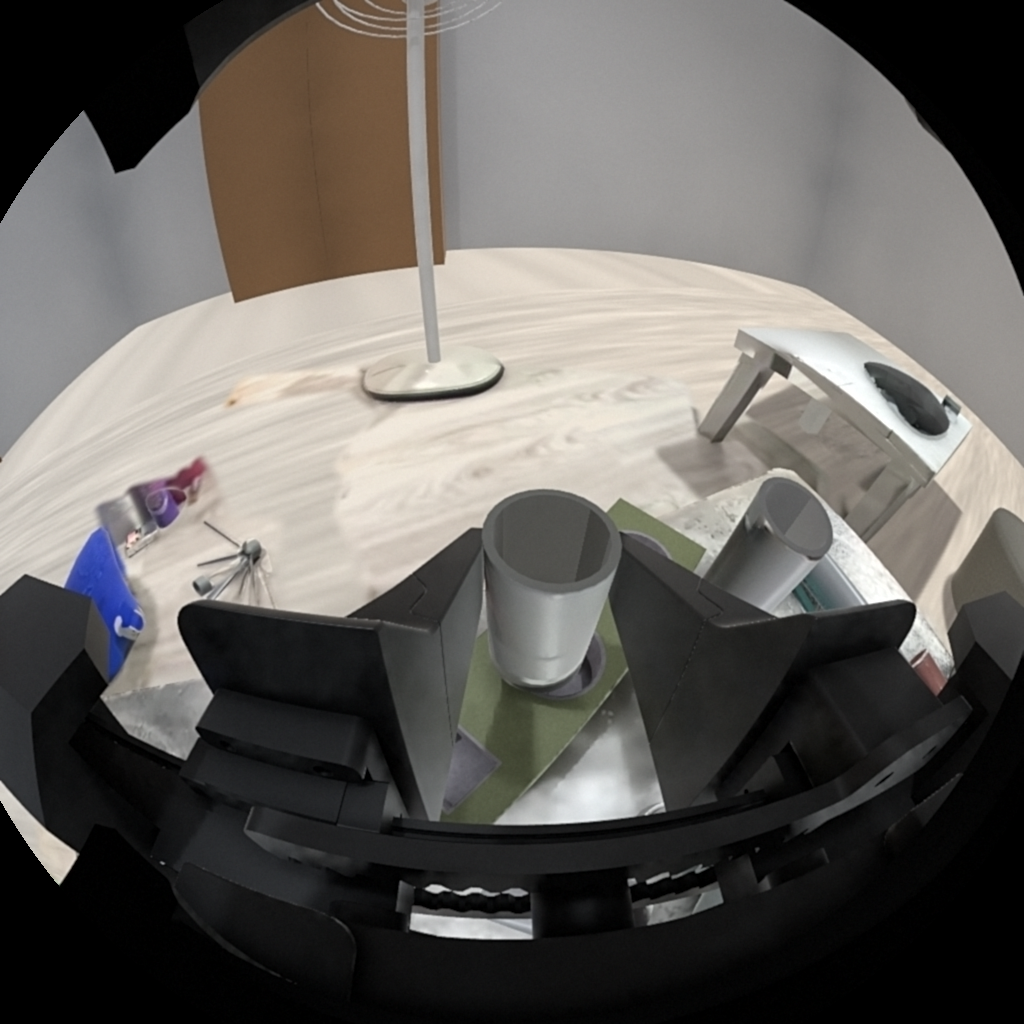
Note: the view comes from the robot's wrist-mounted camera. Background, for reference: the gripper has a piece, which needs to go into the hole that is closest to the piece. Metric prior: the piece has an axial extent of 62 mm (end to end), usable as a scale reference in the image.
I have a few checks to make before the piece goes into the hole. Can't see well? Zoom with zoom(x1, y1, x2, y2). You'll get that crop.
zoom(330, 430, 660, 760)
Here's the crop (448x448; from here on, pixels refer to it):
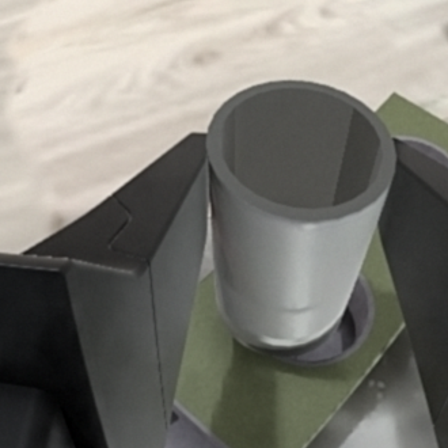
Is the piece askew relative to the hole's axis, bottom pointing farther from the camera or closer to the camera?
closer
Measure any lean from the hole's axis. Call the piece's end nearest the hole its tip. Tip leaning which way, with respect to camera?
Toward the camera.
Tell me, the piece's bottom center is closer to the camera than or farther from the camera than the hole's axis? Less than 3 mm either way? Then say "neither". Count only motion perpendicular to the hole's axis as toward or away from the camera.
closer
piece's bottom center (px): (279, 299)
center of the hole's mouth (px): (307, 303)
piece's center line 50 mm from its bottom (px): (295, 185)
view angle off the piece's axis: 26.3°
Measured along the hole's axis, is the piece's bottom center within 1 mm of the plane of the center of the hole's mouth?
no
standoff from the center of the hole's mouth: 10 mm
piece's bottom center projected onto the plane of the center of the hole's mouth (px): (277, 313)
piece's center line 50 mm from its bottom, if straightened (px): (294, 194)
